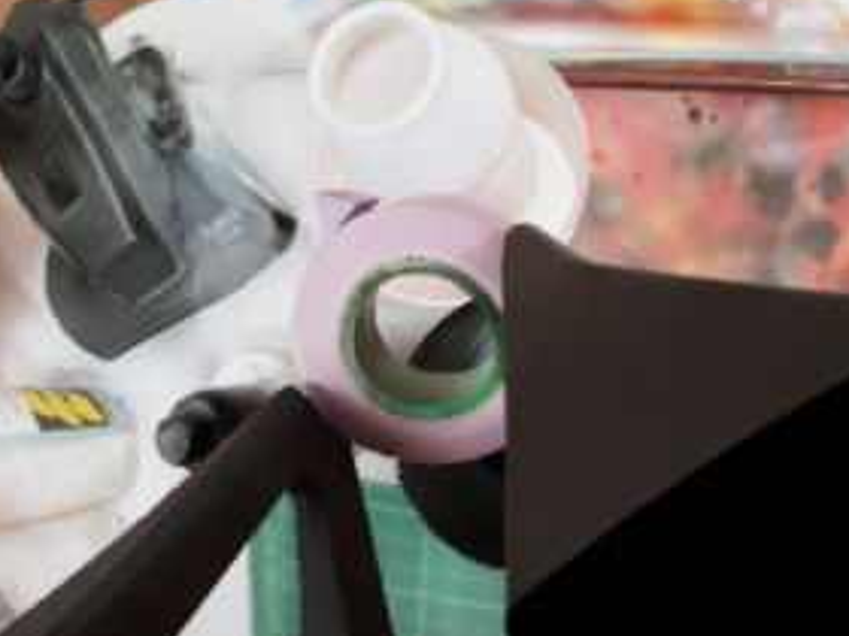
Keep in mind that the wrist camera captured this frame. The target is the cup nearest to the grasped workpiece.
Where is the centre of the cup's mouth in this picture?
(542, 437)
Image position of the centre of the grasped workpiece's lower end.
(440, 313)
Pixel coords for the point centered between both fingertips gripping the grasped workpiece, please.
(417, 343)
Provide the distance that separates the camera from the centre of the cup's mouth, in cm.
12.0 cm
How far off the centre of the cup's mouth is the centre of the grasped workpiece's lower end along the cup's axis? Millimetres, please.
Hard to tell when looking along the axis: probably 13 to 26 mm. A look from the side would help.
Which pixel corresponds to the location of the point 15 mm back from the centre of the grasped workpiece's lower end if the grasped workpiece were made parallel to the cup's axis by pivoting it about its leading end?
(414, 313)
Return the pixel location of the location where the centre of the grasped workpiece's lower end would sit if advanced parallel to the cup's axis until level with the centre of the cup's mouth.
(463, 312)
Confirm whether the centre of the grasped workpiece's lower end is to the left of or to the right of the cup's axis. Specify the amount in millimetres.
Left, 16 mm
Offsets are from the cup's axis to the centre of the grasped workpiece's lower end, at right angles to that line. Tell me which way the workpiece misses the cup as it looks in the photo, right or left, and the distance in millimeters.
Left, 16 millimeters
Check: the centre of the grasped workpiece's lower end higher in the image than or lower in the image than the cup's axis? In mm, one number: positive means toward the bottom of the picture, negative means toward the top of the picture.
-26
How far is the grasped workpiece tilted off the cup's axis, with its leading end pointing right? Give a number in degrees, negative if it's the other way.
-3.5
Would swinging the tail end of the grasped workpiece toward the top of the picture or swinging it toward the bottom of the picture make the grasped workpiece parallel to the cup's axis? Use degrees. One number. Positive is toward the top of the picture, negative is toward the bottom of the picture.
14.3
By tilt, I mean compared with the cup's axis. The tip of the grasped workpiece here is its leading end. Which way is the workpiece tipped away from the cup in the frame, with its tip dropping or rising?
rising
